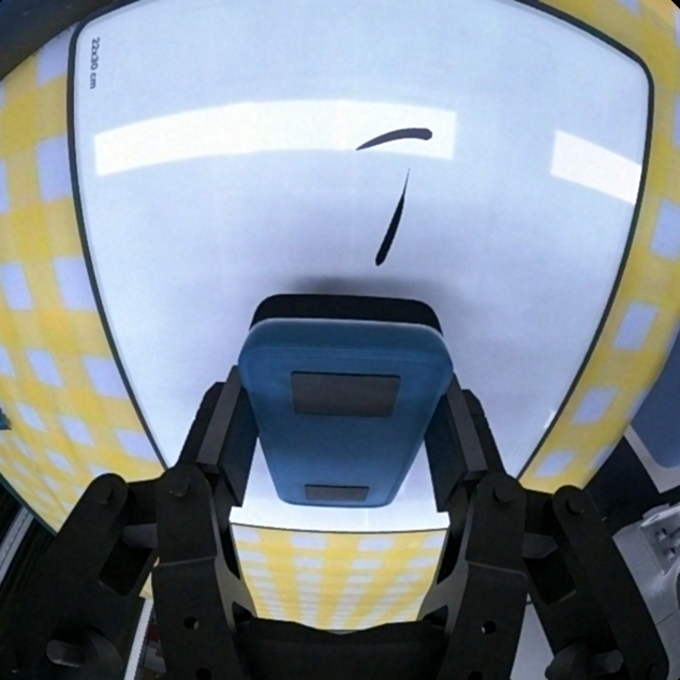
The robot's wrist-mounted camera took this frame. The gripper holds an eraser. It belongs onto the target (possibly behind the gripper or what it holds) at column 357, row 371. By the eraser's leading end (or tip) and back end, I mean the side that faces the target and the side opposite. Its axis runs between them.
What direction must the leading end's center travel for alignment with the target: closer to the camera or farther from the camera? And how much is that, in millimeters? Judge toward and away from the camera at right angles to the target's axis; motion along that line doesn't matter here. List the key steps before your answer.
Leading end at [340, 410], target at [357, 371]
Gap along the axis ≈ 11.3 mm
Pushed straight on, it lands at [340, 391]
Its miss has a component of 20.1 px farther from the camera
Scale that way ≈ 1.86 px/mm
Offset = 20.1 / 1.86 = 10.8 mm
Answer: 10.8 mm closer
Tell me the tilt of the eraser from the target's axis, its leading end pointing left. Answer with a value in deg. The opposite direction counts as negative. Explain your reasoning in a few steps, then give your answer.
Leading end at [340, 410]
20 mm back along its center line: [339, 454]
If it were straight, that would be at [340, 449]
The difference has a component of 1.1 px left
At about 2.78 px/mm, that's 1.1 / 2.78 = 0.4 mm
Its back end leans asin(0.4 / 20) = 1° that way, so its leading end points right
Answer: -1
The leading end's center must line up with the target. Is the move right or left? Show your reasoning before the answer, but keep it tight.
Leading end at [340, 410], target at [357, 371]
Gap along the axis ≈ 11.3 mm
Pushed straight on, it lands at [340, 391]
Its miss has a component of 17.6 px left
Scale that way ≈ 2.41 px/mm
Offset = 17.6 / 2.41 = 7.3 mm
Answer: right
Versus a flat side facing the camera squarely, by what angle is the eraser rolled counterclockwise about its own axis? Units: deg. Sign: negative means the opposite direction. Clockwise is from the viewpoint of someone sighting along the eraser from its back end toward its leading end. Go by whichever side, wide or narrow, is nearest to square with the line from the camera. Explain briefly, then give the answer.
Across its leading end, its midline runs from [272, 406] to [408, 412]
Square to the camera, that would run from [272, 407] to [408, 411]
So it's rolled about 1° clockwise
Answer: -1
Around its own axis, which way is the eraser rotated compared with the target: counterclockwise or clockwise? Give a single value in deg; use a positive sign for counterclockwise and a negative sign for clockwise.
0
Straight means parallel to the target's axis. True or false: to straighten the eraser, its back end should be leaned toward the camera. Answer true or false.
true
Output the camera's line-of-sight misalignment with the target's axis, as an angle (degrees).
38
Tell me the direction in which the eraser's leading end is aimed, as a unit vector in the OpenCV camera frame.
[0.03, -0.68, 0.73]
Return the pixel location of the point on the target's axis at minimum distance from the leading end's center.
[358, 389]
